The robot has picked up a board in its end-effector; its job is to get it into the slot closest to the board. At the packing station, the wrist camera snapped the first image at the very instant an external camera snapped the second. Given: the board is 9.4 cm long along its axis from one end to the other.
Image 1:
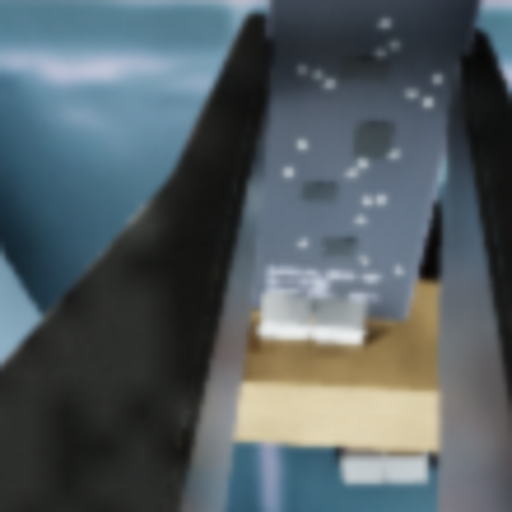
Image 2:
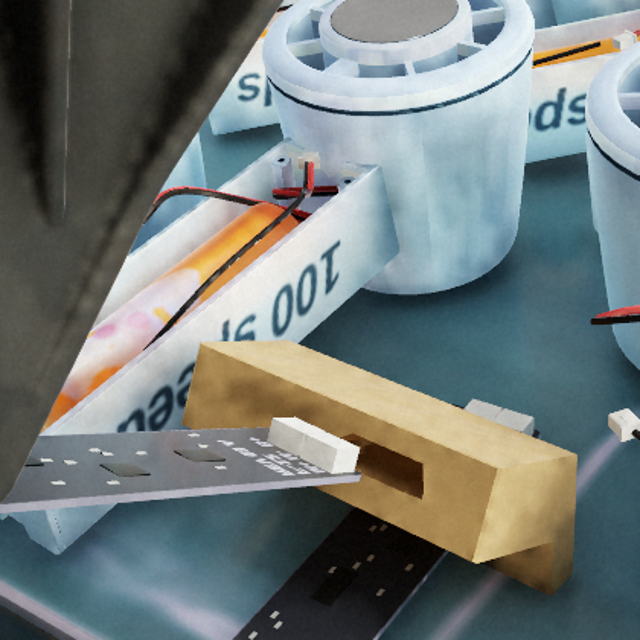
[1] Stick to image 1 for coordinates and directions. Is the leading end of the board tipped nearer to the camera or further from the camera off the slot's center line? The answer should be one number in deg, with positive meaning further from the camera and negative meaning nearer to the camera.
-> 1

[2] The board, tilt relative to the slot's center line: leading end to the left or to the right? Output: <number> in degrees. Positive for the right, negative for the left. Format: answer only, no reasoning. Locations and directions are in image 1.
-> -4

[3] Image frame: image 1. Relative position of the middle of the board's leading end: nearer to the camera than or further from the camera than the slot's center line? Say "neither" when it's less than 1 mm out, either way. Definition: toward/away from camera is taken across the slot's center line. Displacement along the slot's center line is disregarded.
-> nearer

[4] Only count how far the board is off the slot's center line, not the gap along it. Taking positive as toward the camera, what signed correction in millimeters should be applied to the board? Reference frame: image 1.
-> -3.5 mm
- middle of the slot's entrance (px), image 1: (317, 335)
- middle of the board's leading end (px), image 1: (328, 325)
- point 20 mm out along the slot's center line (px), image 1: (312, 279)
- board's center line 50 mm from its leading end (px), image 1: (352, 169)
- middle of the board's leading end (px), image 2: (316, 441)
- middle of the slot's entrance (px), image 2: (371, 459)
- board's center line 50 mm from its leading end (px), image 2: (48, 455)
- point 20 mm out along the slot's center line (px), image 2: (293, 471)
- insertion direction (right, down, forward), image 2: [0.62, 0.03, 0.79]
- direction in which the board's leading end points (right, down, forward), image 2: [0.67, 0.06, 0.74]
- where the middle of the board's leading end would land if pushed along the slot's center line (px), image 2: (366, 435)
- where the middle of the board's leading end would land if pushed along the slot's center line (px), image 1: (331, 360)
